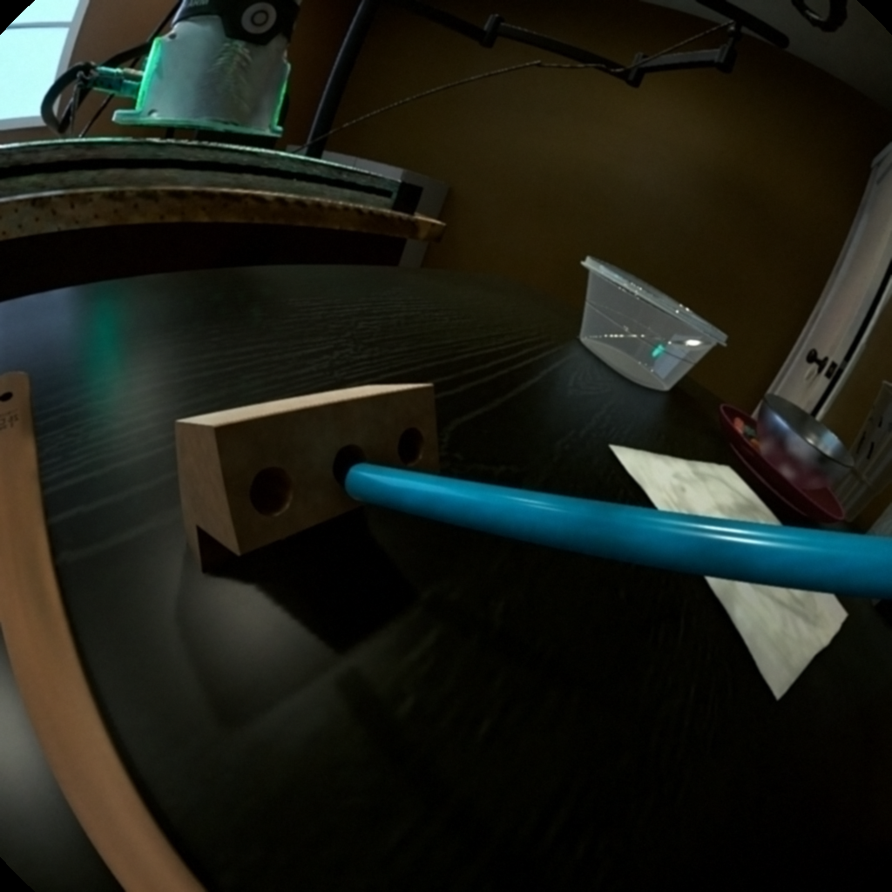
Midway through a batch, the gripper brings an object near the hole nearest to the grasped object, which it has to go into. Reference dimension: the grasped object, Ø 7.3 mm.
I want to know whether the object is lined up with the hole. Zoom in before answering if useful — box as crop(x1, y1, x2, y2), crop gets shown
crop(330, 380, 490, 540)
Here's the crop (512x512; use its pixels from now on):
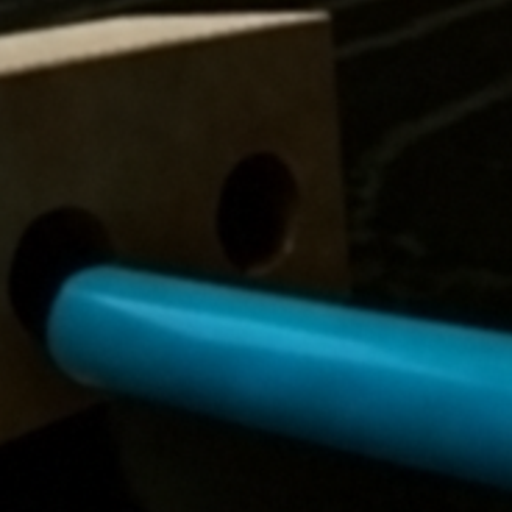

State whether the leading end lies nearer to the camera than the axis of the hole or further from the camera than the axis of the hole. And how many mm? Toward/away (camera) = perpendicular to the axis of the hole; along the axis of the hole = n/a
Further, 1 mm

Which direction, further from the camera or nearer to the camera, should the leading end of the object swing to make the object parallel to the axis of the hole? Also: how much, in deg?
0 degrees
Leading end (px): [85, 322]
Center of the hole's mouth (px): [65, 276]
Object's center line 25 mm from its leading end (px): [406, 391]
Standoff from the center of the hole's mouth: 2 mm
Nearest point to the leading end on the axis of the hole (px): [87, 280]
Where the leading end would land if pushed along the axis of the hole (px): [64, 317]
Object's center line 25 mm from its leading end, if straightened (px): [407, 389]
